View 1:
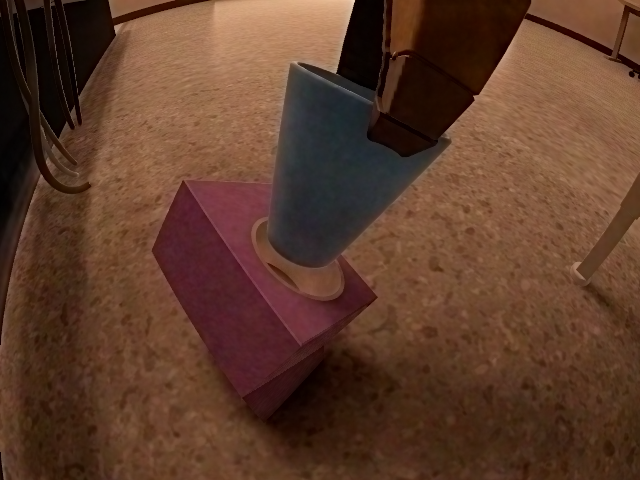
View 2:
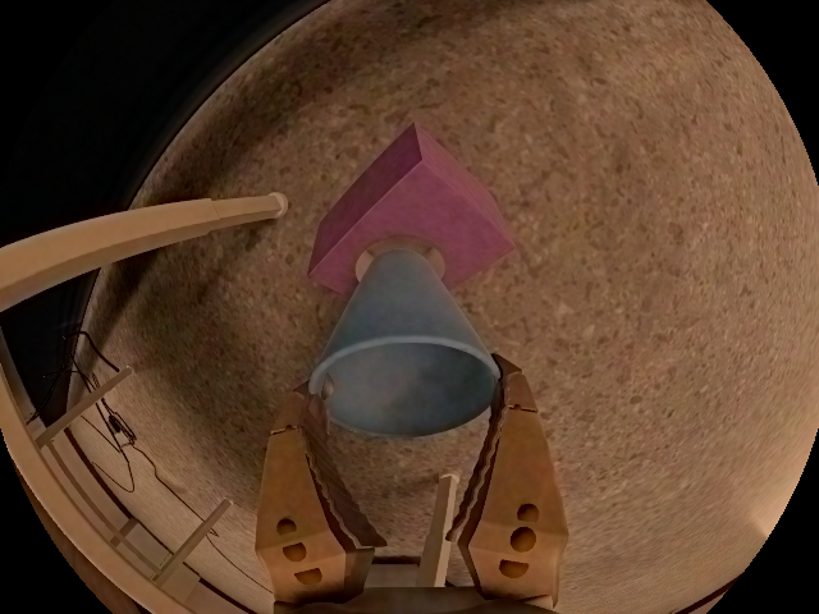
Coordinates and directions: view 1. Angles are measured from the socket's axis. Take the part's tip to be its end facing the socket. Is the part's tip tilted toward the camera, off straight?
No.
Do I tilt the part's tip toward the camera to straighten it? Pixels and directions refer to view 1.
Yes.
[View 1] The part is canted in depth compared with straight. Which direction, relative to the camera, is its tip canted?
Away from the camera
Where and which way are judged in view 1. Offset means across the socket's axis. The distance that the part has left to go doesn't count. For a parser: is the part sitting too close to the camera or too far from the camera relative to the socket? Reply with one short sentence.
It is too close to the camera.
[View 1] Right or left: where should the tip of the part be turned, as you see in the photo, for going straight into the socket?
left
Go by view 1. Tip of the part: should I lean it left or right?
Left.
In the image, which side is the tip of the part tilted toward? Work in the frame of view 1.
Right
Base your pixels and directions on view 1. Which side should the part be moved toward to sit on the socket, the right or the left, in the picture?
right
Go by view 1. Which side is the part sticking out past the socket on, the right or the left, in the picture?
left
